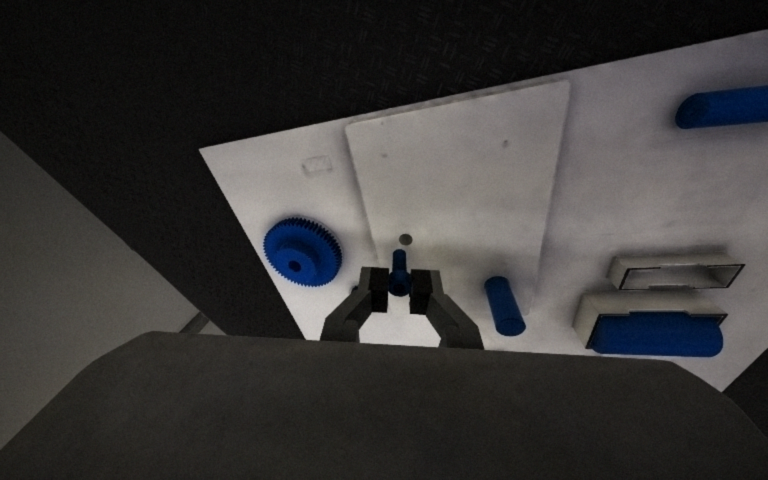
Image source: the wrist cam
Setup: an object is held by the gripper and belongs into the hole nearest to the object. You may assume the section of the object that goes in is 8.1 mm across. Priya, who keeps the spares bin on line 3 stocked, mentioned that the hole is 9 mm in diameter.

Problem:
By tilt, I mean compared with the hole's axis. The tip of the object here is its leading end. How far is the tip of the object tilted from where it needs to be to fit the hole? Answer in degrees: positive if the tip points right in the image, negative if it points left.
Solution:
-6.9°

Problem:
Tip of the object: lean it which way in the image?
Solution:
Right

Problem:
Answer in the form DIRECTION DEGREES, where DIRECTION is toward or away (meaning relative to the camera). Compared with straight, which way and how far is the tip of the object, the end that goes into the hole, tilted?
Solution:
toward 3.1

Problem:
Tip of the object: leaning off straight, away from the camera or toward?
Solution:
Toward

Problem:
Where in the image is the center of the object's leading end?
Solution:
(399, 254)

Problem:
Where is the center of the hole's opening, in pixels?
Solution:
(405, 239)

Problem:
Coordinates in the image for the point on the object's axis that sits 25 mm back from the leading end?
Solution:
(399, 284)

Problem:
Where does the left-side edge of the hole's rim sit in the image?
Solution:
(398, 238)

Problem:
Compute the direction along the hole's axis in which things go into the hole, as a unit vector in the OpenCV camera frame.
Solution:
[0.16, -0.54, 0.83]

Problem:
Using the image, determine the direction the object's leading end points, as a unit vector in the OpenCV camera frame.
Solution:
[0.05, -0.60, 0.80]

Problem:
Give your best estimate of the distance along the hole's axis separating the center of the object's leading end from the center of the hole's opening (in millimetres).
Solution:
16.4 mm

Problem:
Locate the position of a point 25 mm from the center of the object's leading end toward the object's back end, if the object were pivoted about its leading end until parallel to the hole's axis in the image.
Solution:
(394, 281)

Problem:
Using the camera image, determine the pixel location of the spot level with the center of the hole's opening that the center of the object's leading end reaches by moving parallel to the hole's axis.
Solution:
(402, 239)
